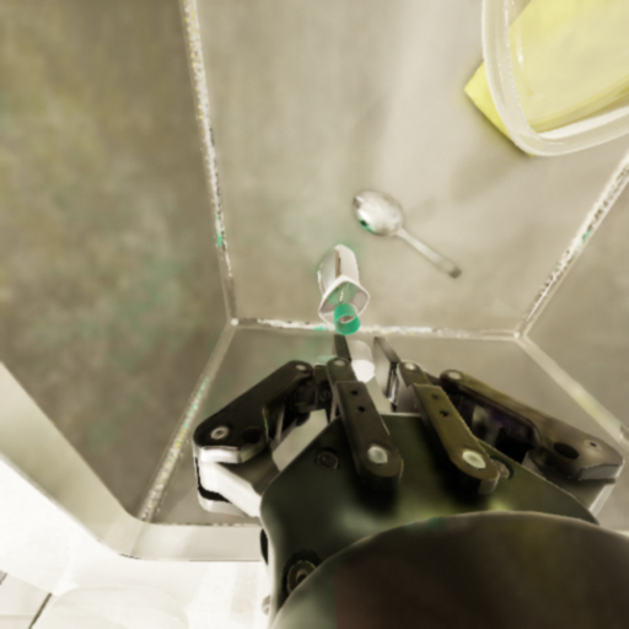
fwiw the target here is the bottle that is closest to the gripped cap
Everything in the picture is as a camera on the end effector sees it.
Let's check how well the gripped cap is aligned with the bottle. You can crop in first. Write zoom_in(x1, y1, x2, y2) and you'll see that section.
zoom_in(280, 280, 410, 410)
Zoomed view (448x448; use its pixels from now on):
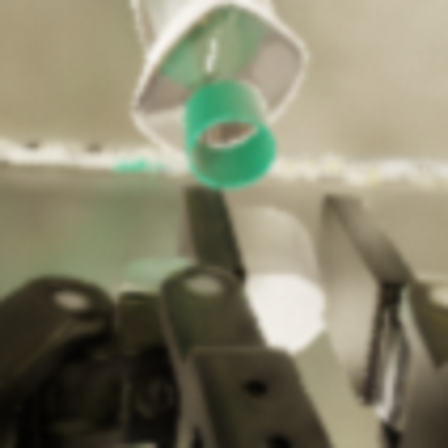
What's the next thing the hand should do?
Move the gripped cap 0.003 m toward the viewer. Then slide it straight on.
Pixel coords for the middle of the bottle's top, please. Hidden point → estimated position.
(231, 153)
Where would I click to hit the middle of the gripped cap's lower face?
(251, 251)
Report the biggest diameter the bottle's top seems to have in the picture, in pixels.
89 px
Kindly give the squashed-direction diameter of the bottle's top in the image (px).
71 px
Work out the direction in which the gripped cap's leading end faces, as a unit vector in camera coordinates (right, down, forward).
[-0.03, -0.56, 0.83]
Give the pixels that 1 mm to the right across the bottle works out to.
4.4
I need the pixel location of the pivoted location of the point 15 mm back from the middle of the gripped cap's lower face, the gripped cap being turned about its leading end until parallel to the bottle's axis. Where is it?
(262, 306)
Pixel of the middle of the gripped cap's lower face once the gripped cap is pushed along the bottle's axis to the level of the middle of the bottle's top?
(234, 164)
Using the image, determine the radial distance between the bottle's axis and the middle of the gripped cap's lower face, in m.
0.003 m
